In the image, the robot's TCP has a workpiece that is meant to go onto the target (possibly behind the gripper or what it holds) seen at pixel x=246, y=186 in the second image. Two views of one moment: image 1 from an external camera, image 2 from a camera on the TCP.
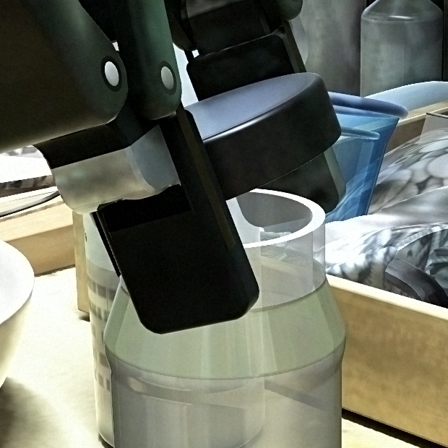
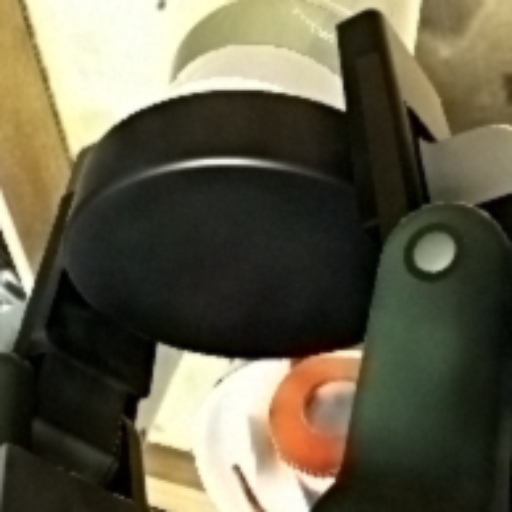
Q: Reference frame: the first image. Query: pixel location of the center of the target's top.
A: (220, 216)

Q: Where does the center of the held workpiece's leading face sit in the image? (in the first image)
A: (216, 176)

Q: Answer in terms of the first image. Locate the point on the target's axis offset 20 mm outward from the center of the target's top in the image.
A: (218, 116)

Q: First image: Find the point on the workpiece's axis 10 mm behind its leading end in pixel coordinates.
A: (197, 127)

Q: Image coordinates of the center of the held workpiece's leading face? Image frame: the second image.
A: (248, 209)

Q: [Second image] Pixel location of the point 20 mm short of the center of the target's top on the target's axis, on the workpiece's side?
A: (205, 273)

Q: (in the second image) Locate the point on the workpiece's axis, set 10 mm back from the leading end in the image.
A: (244, 270)

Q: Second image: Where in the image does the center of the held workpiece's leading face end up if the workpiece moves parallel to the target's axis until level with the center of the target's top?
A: (264, 173)

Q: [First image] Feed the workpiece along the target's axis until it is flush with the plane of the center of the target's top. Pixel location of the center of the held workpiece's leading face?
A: (217, 223)

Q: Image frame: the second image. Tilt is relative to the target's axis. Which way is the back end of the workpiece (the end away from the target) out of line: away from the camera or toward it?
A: Away from the camera

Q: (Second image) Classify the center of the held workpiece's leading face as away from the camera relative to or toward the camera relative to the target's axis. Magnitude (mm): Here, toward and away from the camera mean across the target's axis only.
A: 4.2 mm toward

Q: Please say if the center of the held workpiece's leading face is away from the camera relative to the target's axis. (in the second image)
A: No

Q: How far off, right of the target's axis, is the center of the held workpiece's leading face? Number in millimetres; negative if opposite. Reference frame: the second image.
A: 1.8

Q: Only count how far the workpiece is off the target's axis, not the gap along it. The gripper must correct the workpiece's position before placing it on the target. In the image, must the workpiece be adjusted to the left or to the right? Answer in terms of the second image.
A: To the left

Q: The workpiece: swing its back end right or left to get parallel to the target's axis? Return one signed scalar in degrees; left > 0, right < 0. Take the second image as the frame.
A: 16.9

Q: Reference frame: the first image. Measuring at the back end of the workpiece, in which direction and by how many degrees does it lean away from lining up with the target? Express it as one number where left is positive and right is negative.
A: +18.9°

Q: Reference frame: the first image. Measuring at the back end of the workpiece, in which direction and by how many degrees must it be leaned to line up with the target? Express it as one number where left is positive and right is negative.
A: -18.9°
